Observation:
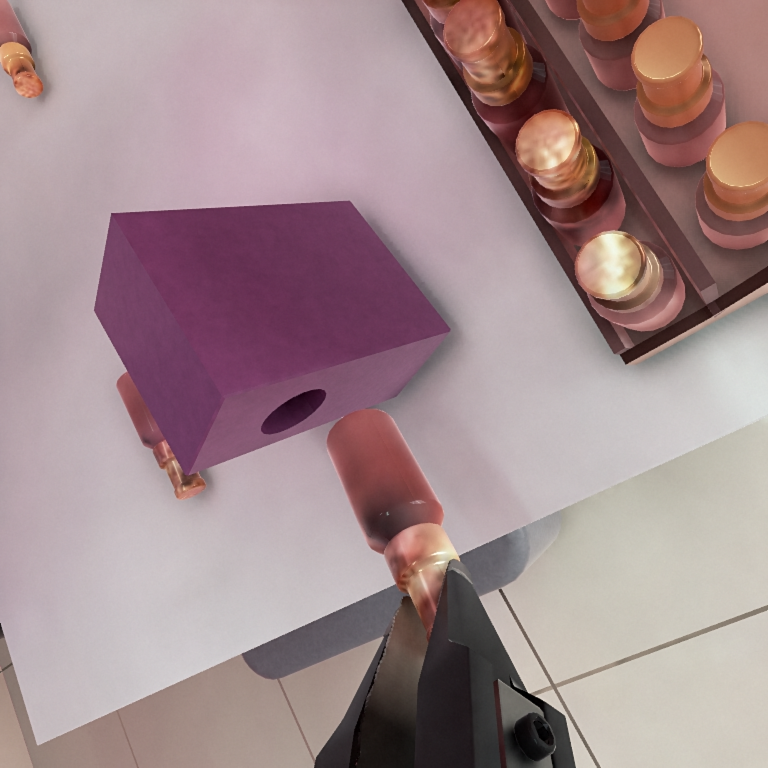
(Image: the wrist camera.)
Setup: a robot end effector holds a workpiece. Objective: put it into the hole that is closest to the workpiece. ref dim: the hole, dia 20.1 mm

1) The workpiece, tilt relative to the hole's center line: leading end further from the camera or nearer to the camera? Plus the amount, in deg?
25 deg further
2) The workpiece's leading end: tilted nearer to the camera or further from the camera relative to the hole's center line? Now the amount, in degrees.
25 deg further
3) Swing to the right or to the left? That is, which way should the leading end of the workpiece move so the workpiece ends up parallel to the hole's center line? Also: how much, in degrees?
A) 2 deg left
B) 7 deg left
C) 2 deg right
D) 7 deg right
B
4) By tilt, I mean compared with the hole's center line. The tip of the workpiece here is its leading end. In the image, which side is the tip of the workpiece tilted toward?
Right
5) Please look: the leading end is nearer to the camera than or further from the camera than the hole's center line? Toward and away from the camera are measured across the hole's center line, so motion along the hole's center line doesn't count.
nearer
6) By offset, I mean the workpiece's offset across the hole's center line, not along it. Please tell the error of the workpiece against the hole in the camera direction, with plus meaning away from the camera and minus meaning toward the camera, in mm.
-1.9 mm
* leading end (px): (358, 431)
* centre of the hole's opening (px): (294, 412)
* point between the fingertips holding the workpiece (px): (435, 581)
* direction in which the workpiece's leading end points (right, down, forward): [-0.36, -0.63, 0.68]
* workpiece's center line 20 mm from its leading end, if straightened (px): (401, 495)
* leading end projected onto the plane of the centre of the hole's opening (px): (328, 387)
